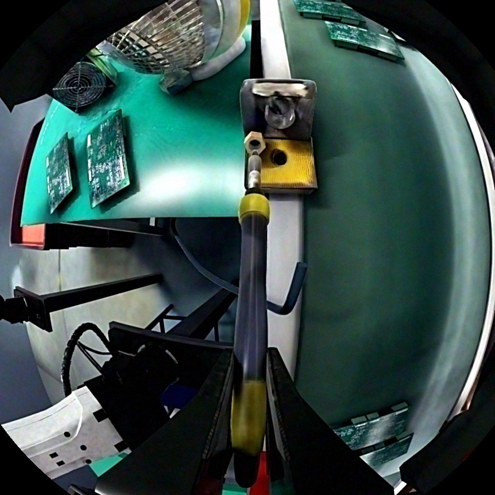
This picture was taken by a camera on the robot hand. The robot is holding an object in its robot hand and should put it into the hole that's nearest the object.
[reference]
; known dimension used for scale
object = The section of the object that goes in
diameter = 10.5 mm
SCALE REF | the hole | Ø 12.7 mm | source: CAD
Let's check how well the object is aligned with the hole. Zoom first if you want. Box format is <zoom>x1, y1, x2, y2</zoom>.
<zoom>190, 100, 290, 200</zoom>
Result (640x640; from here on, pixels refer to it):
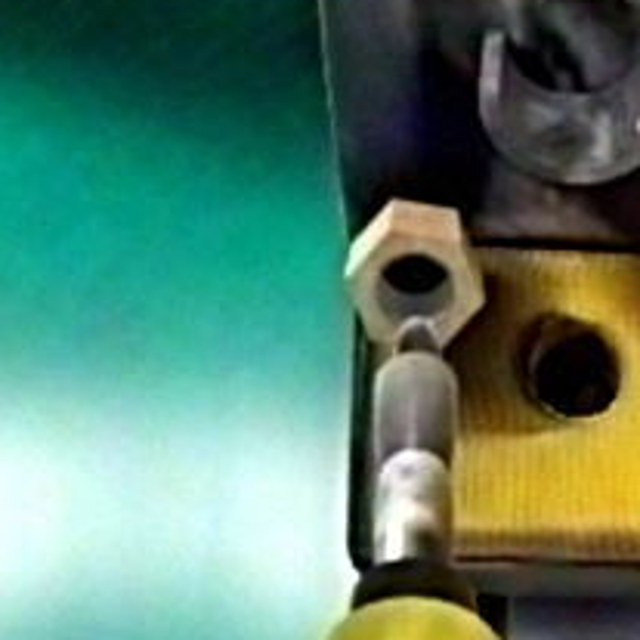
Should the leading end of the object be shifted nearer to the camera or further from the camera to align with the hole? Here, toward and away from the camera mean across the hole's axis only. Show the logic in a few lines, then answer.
Leading end at (417, 322), hole at (415, 291)
Gap along the axis ≈ 26.5 mm
Pushed straight in, it lands at (417, 275)
Its miss has a component of 15.3 px nearer to the camera
Scale that way ≈ 5.89 px/mm
Offset = 15.3 / 5.89 = 2.6 mm
So: further
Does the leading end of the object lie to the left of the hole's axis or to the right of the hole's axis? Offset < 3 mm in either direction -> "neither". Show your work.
Leading end at (417, 322), hole at (415, 291)
Gap along the axis ≈ 26.5 mm
Pushed straight in, it lands at (417, 275)
Its miss has a component of 2.6 px to the right
Scale that way ≈ 6.35 px/mm
Offset = 2.6 / 6.35 = 0.4 mm
So: neither
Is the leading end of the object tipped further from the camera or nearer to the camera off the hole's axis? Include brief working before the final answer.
Leading end at (417, 322)
50 mm back along its center line: (414, 546)
If it were straight, that would be at (415, 453)
The difference has a component of 98.0 px further from the camera
At about 8.15 px/mm, that's 98.0 / 8.15 = 12.0 mm
Its rear end leans asin(12.0 / 50) = 14° that way, so its leading end points nearer to the camera
So: nearer
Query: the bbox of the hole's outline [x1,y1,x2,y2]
[374, 253, 455, 328]
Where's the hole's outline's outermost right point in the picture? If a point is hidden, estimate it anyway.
(455, 292)
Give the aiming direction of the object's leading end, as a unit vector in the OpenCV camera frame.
[0.03, -0.84, 0.54]
